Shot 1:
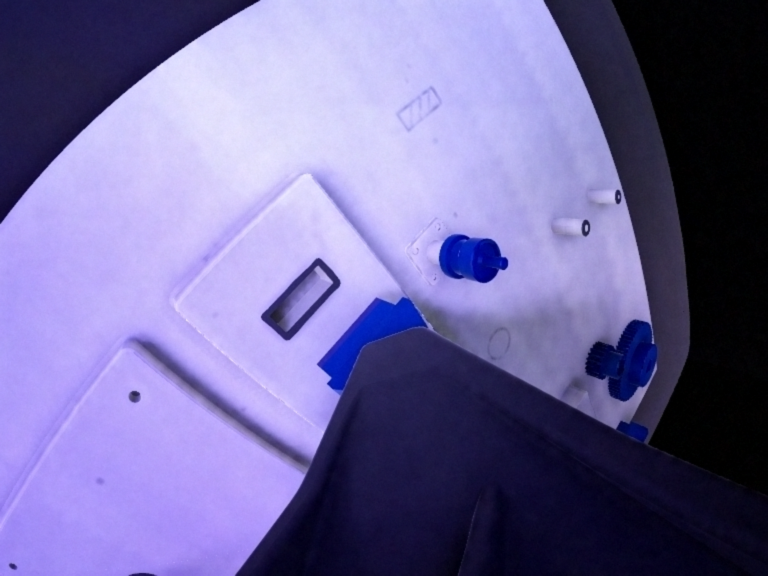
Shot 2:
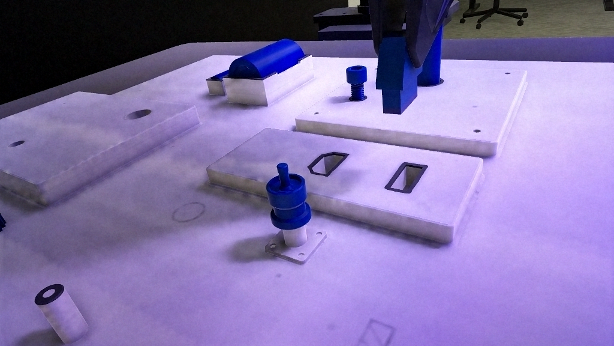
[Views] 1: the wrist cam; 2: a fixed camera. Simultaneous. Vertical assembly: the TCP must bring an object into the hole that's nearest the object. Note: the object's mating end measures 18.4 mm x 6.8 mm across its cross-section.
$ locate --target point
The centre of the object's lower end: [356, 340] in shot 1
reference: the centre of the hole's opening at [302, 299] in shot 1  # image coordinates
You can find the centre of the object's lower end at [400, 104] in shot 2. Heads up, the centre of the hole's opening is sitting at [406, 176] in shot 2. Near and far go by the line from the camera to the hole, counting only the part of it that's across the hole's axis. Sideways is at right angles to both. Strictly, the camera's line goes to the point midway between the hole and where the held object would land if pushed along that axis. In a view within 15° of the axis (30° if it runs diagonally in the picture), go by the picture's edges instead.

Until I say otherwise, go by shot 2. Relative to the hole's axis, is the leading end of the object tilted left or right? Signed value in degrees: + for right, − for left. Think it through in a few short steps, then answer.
Leading end at [400, 104]
20 mm back along its center line: [399, 49]
If it were straight, that would be at [400, 49]
The difference has a component of 1.2 px left
At about 2.98 px/mm, that's 1.2 / 2.98 = 0.4 mm
Its rear end leans asin(0.4 / 20) = 1° that way, so its leading end points right
Final answer: 1
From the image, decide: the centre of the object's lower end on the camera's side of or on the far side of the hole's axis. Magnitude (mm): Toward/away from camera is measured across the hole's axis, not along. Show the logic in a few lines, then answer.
Shot 2: leading end at [400, 104], hole at [406, 176]
Shot 1: leading end at [356, 340], hole at [302, 299]
Let g be the gap along the axis, d the offset away from shot 2's camera, and s the offset to the right in shot 2
s ≈ -2.0 mm
In shot 2 it looks 27.0 mm out along the axis: 0.85 g + 0.52 d = 27.0
In shot 1 it looks 1.7 mm across the axis (down is positive): 0.99 d + 0.1 s = 1.7
Solving: g = 30.6 mm, d = 1.9 mm
Final answer: 1.9 mm to the far side
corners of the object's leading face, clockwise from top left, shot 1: [376, 297], [393, 317], [337, 382], [316, 364]
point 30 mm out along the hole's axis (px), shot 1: [351, 327]
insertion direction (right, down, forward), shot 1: [-0.52, -0.17, 0.84]
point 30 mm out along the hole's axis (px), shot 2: [406, 107]
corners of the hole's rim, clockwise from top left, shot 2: [405, 164], [423, 167], [407, 191], [388, 187]
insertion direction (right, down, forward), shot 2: [0.13, 0.86, 0.50]
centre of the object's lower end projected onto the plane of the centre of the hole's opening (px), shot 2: [401, 174]
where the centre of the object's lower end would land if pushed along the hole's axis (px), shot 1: [306, 308]
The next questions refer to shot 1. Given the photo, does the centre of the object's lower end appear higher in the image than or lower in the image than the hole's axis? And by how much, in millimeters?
1.6 mm lower
